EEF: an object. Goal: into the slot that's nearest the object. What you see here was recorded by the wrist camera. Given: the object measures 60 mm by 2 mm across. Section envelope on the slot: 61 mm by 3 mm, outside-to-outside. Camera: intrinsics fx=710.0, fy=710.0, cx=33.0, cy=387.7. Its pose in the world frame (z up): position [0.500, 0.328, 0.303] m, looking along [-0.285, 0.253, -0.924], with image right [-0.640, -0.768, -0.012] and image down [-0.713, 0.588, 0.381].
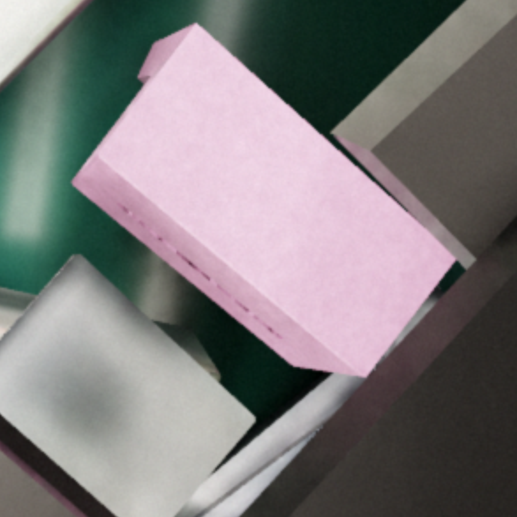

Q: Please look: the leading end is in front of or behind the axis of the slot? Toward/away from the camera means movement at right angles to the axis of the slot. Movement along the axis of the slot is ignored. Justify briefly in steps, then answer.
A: Leading end at (168, 337), slot at (201, 272)
Gap along the axis ≈ 24.3 mm
Pushed straight in, it lands at (229, 255)
Its miss has a component of 29.9 px toward the viewer
Scale that way ≈ 1.08 px/mm
Offset = 29.9 / 1.08 = 27.7 mm
Answer: In front

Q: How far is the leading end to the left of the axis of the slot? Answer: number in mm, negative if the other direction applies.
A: -3.3

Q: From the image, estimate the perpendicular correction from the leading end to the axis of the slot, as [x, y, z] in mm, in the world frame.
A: [-7.3, 6.9, -26.0]

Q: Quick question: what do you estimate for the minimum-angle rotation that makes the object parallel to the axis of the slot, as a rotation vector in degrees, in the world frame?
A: [-2, -2, 4]

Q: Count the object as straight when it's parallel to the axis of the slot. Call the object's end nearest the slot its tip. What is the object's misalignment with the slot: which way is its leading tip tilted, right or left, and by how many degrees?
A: Right, 4 degrees

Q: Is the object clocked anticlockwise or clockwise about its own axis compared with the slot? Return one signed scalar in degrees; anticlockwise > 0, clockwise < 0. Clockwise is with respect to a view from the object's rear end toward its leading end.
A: 1

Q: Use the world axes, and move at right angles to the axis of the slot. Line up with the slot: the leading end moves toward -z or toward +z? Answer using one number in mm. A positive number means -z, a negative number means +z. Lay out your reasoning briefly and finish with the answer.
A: Move to the right ≈ -3.3 mm, along [-0.91, -0.28, 0.31]
Move away from the viewer ≈ 27.7 mm, along [-0.37, 0.22, -0.90]
z: -3.3 × 0.31 + 27.7 × -0.9 = -26.0 mm
Answer: 26.0

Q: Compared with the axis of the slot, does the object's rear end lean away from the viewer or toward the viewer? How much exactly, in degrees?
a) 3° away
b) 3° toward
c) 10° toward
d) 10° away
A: b

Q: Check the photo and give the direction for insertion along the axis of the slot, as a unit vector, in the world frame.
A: [0.18, -0.94, -0.30]

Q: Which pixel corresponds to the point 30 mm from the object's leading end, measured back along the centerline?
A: (86, 431)

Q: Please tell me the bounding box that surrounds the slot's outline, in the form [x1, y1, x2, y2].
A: [115, 201, 284, 339]

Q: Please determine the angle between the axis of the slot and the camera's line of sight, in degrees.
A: 75°

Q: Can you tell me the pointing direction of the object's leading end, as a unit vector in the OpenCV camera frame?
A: [0.66, -0.75, 0.04]

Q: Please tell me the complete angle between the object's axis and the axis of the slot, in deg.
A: 5°

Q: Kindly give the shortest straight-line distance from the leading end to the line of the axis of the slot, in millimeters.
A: 27.9 mm
